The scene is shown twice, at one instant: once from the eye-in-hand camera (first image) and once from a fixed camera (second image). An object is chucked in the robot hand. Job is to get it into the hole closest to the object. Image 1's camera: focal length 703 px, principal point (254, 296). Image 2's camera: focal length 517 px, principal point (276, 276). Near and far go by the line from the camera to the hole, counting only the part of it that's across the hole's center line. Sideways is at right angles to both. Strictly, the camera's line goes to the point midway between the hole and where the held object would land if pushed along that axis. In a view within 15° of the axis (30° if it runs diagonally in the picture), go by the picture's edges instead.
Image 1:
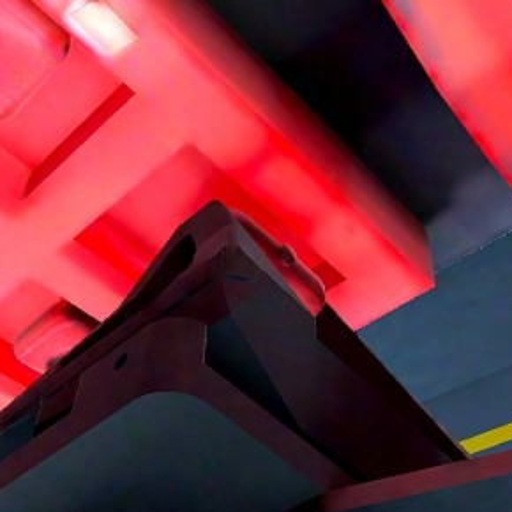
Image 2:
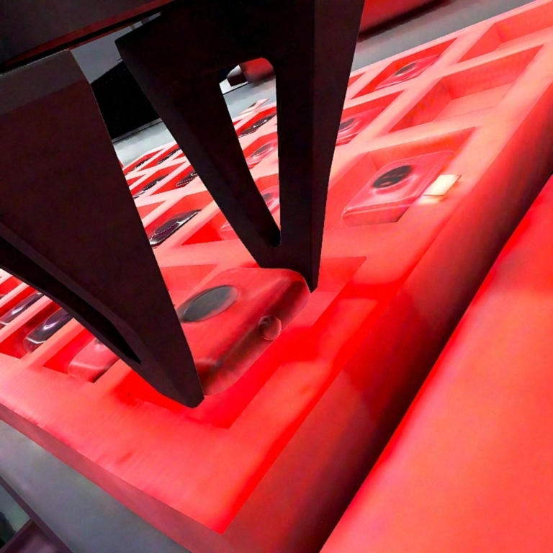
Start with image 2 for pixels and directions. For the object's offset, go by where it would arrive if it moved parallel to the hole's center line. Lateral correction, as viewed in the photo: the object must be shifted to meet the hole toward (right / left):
Right
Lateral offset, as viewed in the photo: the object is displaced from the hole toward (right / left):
Left
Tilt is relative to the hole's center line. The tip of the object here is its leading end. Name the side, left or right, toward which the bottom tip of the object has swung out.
left
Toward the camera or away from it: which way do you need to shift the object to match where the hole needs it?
Away
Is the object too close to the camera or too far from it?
Too close
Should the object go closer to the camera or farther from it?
Farther
